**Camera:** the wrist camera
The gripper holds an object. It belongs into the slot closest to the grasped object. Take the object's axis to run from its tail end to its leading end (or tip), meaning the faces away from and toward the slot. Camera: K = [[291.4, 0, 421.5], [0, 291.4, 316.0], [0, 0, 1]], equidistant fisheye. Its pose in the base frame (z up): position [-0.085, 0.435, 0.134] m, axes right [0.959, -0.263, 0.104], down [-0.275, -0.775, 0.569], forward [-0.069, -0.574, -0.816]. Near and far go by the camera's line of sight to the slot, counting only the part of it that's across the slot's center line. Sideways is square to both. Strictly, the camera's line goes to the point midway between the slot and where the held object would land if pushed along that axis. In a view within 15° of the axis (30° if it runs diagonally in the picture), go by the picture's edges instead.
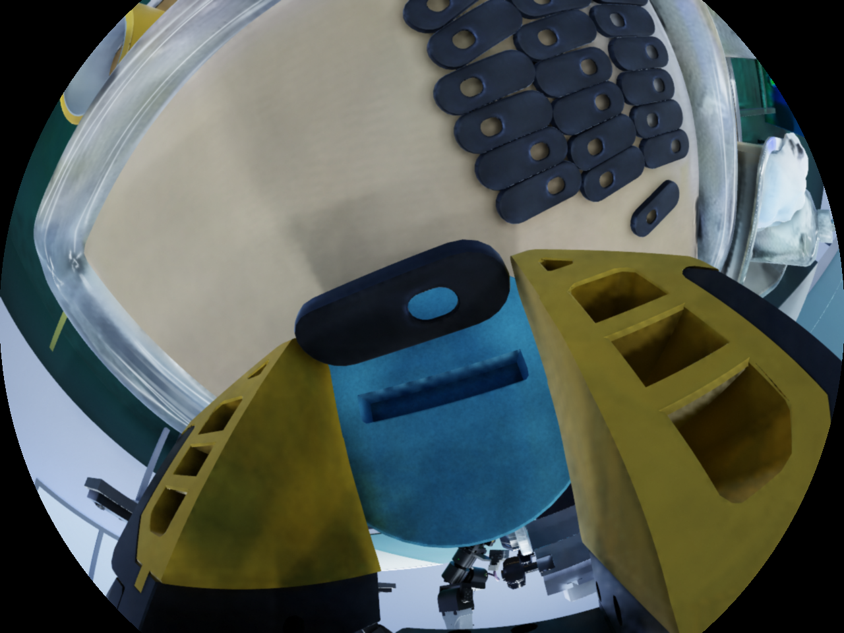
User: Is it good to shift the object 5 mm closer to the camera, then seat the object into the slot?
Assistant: No. Tilt the object's tail end 4 deg right and 17 deg closer to the camera, pivoting on its leading end. Roll it 3 deg counterclockwise, as seen from its tail end. Then make that move, and guide it straight in.

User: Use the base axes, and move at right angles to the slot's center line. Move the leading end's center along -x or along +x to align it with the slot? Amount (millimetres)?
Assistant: 2 mm +x

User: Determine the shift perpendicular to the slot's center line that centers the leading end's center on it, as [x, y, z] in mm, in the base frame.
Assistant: [1.6, -1.6, 3.9]

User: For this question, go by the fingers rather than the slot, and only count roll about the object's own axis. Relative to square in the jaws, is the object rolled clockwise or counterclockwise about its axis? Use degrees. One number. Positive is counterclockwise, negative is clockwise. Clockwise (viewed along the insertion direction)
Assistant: 1

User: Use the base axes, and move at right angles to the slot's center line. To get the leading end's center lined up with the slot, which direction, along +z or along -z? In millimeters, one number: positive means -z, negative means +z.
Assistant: -4

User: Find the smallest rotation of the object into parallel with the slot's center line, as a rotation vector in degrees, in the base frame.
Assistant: [16, 3, -7]
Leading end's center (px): x=414, y=341
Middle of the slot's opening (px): x=441, y=388
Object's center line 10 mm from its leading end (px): x=395, y=312
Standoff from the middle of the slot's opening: 28 mm
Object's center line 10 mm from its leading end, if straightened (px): x=403, y=320
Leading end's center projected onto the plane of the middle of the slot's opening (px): x=433, y=377
